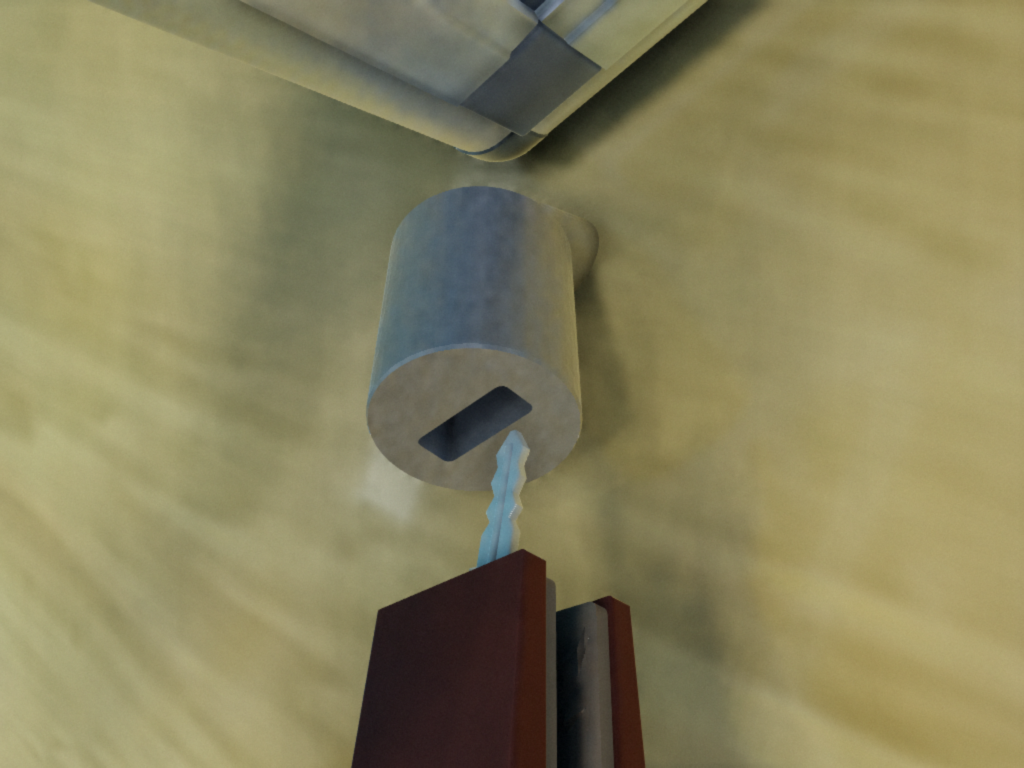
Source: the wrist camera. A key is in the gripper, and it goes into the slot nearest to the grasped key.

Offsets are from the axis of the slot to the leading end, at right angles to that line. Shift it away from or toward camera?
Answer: Away

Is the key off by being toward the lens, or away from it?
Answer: Toward the lens, 9 mm.

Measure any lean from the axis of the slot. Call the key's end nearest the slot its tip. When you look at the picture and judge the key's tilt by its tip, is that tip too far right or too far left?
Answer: The tip is too far right.

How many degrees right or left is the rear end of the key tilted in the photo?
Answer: 7.2° left.

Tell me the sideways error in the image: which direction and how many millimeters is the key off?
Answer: Right, 6 mm

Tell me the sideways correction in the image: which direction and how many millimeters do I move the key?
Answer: Left, 6 mm

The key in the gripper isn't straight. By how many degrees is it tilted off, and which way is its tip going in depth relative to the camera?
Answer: 13.3°, tip toward the camera

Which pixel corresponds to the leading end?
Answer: (516, 432)

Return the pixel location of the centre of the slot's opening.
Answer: (474, 425)

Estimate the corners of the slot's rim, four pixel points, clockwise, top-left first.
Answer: (414, 441), (502, 383), (536, 408), (448, 463)

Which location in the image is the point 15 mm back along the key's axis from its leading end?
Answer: (499, 540)

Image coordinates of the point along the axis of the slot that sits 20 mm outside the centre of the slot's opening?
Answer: (469, 543)

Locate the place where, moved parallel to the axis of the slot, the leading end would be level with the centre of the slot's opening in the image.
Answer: (516, 383)

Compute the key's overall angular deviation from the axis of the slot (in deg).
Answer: 15.0°
